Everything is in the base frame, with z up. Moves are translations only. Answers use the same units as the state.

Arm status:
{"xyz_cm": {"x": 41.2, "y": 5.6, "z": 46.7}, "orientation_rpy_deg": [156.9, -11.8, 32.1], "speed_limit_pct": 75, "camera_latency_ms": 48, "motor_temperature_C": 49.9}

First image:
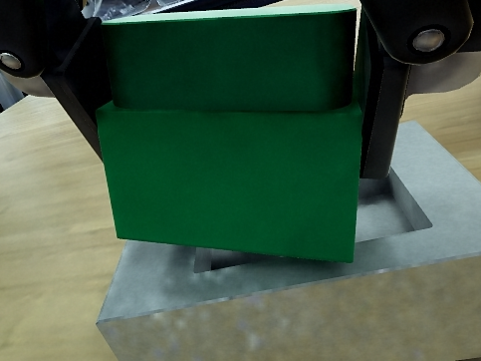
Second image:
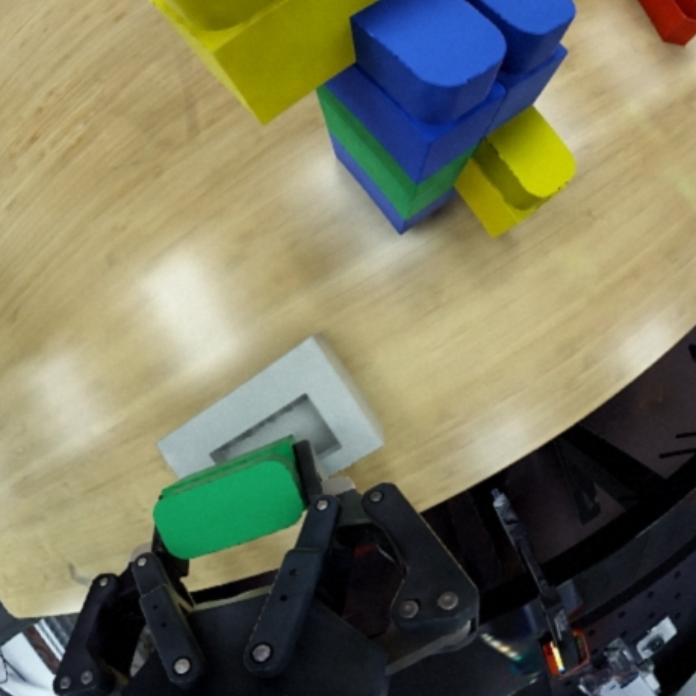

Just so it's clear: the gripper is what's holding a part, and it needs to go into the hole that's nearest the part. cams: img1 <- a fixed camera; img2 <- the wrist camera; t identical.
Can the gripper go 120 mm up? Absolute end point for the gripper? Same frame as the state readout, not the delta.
{"x": 41.2, "y": 5.6, "z": 58.7}
